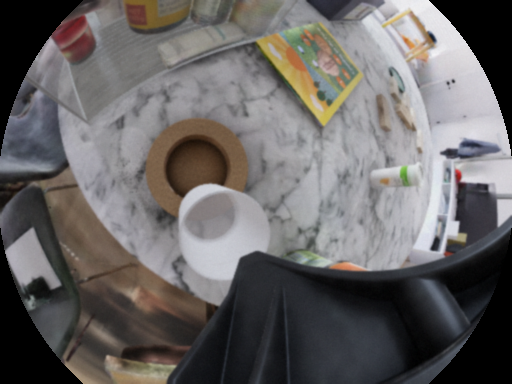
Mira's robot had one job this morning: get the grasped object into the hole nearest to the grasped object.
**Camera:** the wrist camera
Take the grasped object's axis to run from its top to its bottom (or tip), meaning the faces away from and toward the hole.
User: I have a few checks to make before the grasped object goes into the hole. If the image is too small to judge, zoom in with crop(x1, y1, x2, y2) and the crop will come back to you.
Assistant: crop(130, 80, 360, 310)
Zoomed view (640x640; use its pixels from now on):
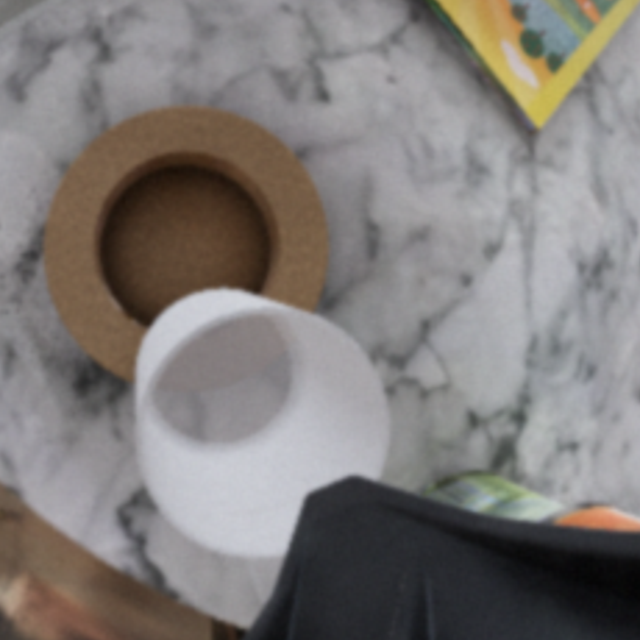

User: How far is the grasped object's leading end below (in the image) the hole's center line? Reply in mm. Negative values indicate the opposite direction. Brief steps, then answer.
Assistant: Bottom at [221, 374], hole at [187, 242]
Gap along the axis ≈ 3.3 mm
Pushed straight in, it lands at [220, 372]
Its miss has a component of 130.7 px down in the image
Scale that way ≈ 3.83 px/mm
Offset = 130.7 / 3.83 = 34.1 mm
Answer: +34.1

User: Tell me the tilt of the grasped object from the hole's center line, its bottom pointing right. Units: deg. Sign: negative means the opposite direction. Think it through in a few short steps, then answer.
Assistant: Bottom at [221, 374]
30 mm back along its center line: [246, 410]
If it were straight, that would be at [236, 391]
The difference has a component of 9.3 px right
At about 4.93 px/mm, that's 9.3 / 4.93 = 1.9 mm
Its top leans asin(1.9 / 30) = 4° that way, so its bottom points left
Answer: -4

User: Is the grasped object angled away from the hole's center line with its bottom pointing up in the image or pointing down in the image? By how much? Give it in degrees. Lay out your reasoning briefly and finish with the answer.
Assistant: Bottom at [221, 374]
30 mm back along its center line: [246, 410]
If it were straight, that would be at [236, 391]
The difference has a component of 19.6 px down in the image
At about 4.91 px/mm, that's 19.6 / 4.91 = 4.0 mm
Its top leans asin(4.0 / 30) = 8° that way, so its bottom points up in the image
Answer: Up, 8°

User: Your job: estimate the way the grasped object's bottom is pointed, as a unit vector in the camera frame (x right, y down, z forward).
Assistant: [-0.41, -0.13, 0.90]

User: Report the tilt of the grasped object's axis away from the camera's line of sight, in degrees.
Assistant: 17°

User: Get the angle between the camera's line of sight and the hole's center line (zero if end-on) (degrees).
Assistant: 8°
